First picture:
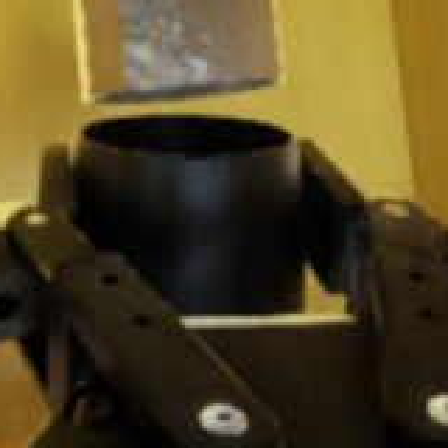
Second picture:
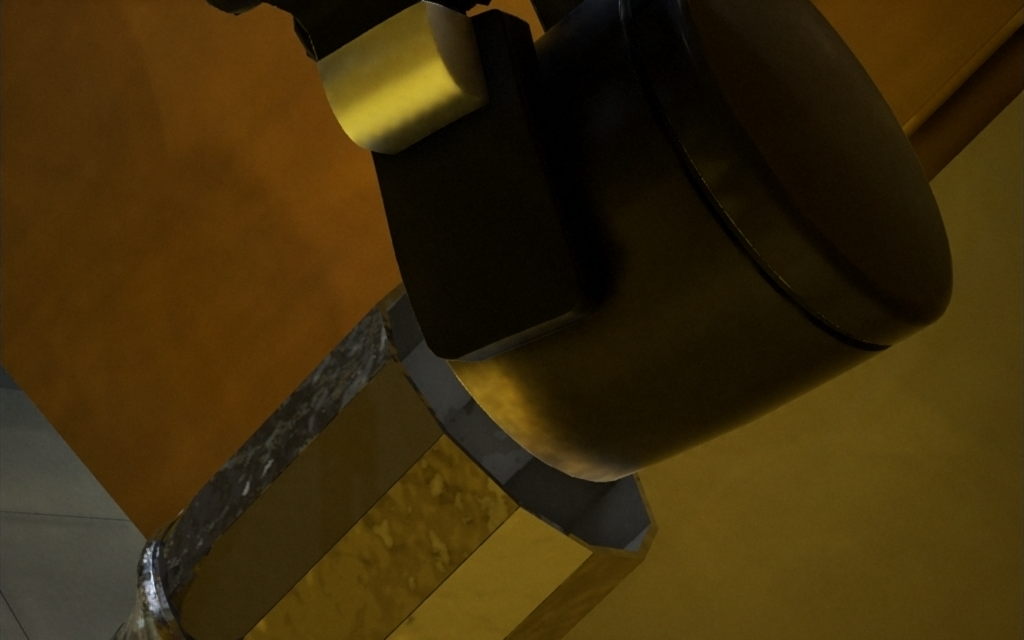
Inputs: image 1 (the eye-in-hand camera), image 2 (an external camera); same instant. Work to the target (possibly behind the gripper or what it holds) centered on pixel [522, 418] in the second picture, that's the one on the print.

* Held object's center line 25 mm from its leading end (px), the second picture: (665, 220)
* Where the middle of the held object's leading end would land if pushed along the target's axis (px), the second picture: (472, 364)
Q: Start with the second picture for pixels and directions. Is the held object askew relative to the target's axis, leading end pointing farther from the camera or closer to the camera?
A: Farther
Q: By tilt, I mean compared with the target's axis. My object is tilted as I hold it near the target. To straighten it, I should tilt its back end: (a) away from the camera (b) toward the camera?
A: a
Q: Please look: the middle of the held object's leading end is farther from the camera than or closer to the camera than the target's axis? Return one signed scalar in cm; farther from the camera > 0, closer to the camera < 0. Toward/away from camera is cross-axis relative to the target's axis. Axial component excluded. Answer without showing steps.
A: +0.1
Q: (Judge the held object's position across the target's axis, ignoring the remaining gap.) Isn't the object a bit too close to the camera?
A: No
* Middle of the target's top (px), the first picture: (181, 93)
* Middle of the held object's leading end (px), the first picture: (183, 130)
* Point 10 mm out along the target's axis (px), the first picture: (185, 133)
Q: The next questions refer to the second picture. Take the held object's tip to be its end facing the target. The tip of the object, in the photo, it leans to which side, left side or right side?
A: left
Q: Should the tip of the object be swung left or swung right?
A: It should be swung right.
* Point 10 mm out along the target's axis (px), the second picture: (572, 367)
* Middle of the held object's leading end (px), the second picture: (520, 315)
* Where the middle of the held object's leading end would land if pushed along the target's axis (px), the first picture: (179, 90)
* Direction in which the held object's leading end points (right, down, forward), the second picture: [-0.75, 0.49, 0.45]
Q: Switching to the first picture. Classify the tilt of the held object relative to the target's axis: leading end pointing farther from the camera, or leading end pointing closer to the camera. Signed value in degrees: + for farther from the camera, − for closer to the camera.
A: -13
